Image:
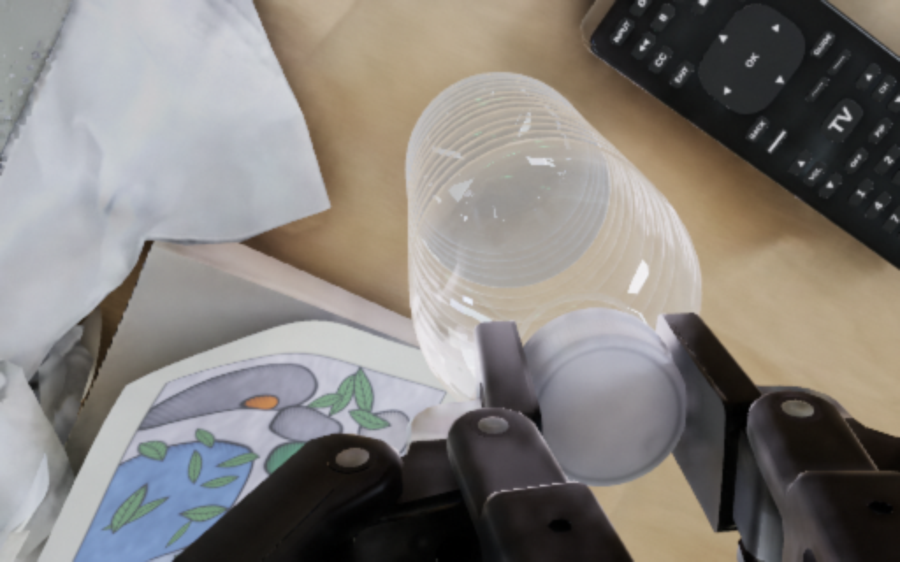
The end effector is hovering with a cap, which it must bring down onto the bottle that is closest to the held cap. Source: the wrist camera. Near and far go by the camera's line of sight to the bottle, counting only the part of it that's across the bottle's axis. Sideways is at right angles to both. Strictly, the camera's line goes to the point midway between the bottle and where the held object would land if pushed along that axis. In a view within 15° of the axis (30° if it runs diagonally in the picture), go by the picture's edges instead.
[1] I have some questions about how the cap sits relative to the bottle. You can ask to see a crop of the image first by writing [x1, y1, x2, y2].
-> [490, 260, 730, 500]
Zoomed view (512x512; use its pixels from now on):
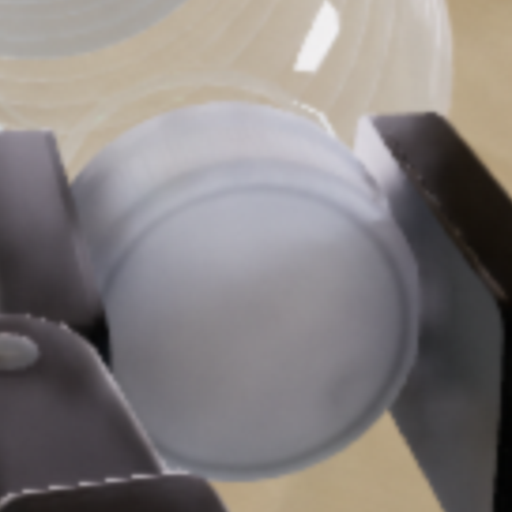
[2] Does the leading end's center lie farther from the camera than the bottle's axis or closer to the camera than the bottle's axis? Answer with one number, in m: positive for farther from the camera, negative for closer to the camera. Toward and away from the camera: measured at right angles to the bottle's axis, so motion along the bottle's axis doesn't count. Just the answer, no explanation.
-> -0.0001
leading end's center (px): (217, 266)
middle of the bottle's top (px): (200, 228)
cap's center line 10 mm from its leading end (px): (242, 320)
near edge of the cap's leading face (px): (152, 116)
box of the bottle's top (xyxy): [36, 74, 362, 374]
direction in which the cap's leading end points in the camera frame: [-0.05, -0.31, 0.95]
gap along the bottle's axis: 0.0078 m
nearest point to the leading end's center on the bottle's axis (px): (217, 268)
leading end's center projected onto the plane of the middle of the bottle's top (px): (200, 226)
